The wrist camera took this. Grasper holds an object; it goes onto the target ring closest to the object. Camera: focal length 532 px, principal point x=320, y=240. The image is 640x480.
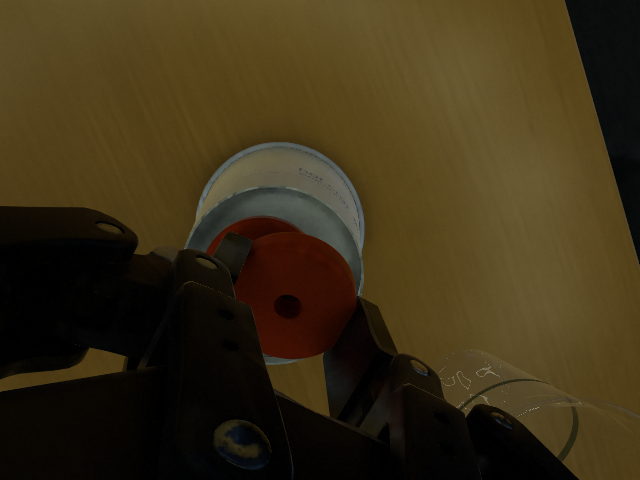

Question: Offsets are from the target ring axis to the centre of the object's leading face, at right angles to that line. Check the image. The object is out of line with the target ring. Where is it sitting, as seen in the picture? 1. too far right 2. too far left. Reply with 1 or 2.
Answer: 1
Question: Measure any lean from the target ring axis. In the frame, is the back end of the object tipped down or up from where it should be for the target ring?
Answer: down
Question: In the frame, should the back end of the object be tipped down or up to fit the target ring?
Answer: up
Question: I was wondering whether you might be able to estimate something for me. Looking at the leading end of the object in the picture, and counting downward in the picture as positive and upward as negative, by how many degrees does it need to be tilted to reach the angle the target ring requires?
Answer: +17°
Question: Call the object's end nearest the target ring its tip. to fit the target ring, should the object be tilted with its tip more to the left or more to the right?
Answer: left
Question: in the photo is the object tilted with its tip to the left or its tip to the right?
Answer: right
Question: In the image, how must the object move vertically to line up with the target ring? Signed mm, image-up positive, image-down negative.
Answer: +0.7 mm
